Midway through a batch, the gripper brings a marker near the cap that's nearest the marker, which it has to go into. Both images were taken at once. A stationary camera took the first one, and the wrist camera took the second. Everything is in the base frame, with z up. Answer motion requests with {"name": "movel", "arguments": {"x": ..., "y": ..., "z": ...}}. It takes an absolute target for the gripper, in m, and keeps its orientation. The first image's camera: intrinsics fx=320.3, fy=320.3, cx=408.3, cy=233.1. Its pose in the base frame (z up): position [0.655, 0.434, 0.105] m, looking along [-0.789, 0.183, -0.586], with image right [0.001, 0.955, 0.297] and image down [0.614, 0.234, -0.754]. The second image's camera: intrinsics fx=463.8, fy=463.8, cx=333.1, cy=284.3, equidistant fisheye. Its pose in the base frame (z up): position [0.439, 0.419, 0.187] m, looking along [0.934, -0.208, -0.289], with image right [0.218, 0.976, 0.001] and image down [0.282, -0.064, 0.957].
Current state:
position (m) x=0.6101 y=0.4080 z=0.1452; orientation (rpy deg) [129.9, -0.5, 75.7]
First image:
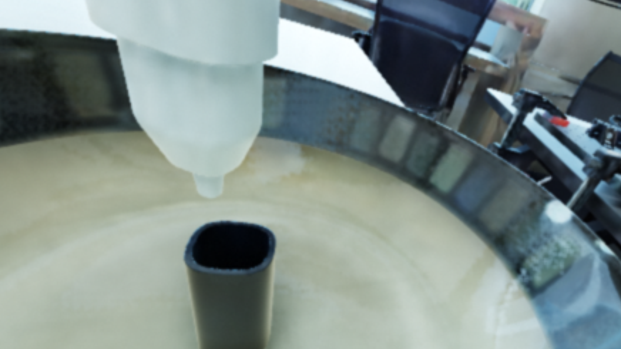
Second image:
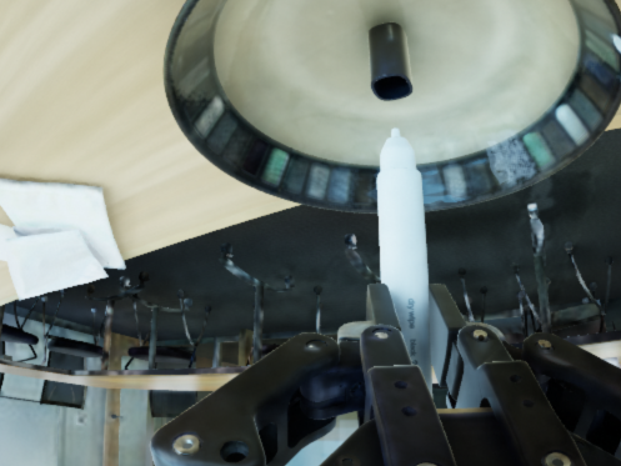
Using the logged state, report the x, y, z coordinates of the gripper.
x=0.6101 y=0.4080 z=0.1452
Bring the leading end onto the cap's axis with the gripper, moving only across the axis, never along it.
{"name": "movel", "arguments": {"x": 0.6031, "y": 0.4085, "z": 0.1452}}
